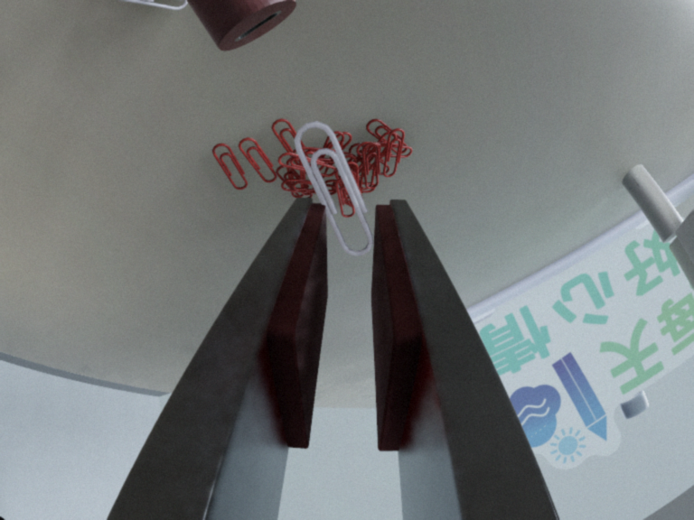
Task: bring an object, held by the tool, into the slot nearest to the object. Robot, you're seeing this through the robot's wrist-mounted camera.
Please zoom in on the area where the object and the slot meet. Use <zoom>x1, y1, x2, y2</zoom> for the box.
<zoom>40, 0, 420, 380</zoom>
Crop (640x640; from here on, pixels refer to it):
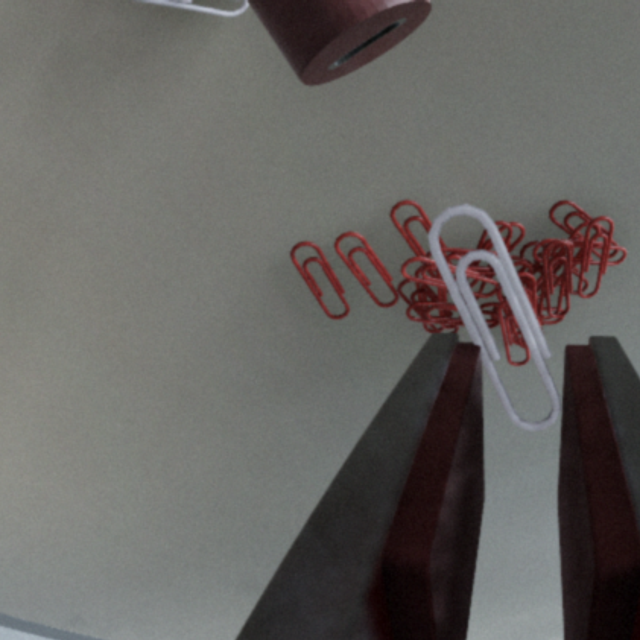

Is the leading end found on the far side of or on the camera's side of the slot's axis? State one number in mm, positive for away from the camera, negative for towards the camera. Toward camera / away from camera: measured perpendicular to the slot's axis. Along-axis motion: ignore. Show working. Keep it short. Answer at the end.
Leading end at [448, 207], slot at [366, 43]
Gap along the axis ≈ 22.5 mm
Pushed straight in, it lands at [345, 48]
Its miss has a component of 7.2 px towards the camera
Scale that way ≈ 2.34 px/mm
Offset = 7.2 / 2.34 = 3.1 mm
So: -3.1

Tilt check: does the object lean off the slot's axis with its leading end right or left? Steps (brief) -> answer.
Leading end at [448, 207]
30 mm back along its center line: [547, 426]
If it were straight, that would be at [574, 413]
The difference has a component of 29.8 px left
At about 7.81 px/mm, that's 29.8 / 7.81 = 3.8 mm
Its back end leans asin(3.8 / 30) = 7° that way, so its leading end points right
So: Right

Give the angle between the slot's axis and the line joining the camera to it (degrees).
74

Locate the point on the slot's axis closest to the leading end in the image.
[465, 196]
